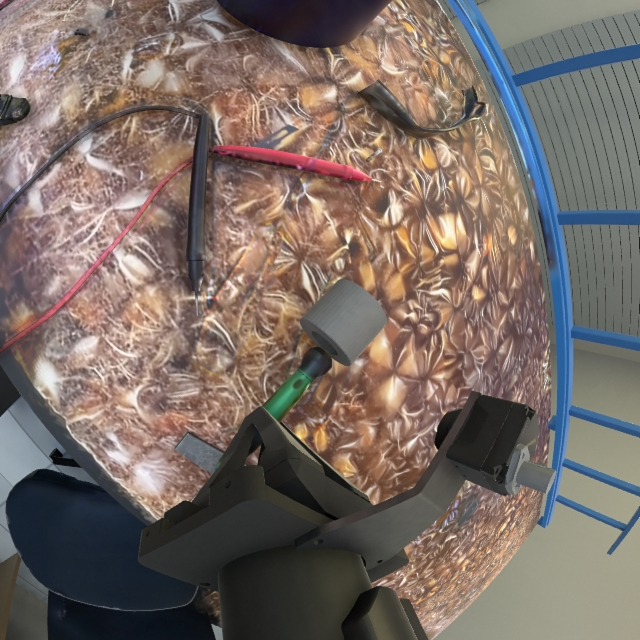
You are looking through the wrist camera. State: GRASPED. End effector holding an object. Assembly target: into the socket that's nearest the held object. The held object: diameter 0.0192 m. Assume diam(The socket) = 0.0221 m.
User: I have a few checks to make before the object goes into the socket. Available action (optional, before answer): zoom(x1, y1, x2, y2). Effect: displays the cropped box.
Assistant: zoom(250, 290, 390, 430)
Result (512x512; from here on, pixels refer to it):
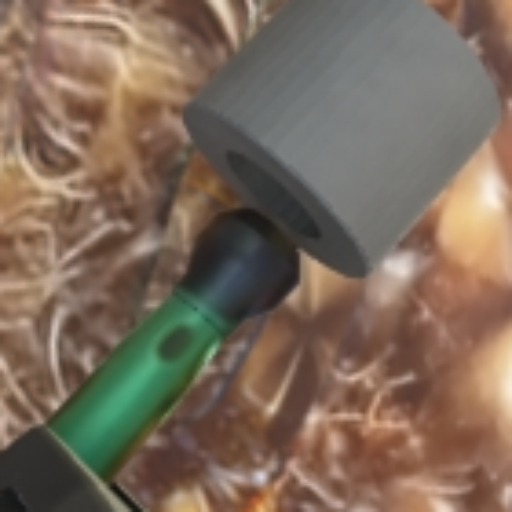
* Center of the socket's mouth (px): (272, 195)
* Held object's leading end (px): (271, 232)
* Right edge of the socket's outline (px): (319, 239)
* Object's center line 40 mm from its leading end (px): (119, 405)
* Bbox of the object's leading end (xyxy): [237, 201, 306, 262]
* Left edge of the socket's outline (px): (225, 151)
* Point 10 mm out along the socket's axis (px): (233, 237)
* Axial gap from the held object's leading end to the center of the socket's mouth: 4 mm
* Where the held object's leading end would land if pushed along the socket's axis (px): (287, 214)

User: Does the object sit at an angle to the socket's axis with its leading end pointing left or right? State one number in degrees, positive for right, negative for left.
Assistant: -2

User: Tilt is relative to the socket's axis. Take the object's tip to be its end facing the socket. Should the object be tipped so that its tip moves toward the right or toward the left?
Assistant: Its tip should move toward the right.

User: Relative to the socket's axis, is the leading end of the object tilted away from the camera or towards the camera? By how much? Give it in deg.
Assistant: Away, 1 deg

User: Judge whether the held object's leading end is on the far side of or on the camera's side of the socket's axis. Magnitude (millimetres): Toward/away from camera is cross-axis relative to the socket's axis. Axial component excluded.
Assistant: Can't tell exactly from this view: probably between 5 mm to the camera's side and 8 mm to the far side. A closer look or another angle would help.
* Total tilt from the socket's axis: 2 deg
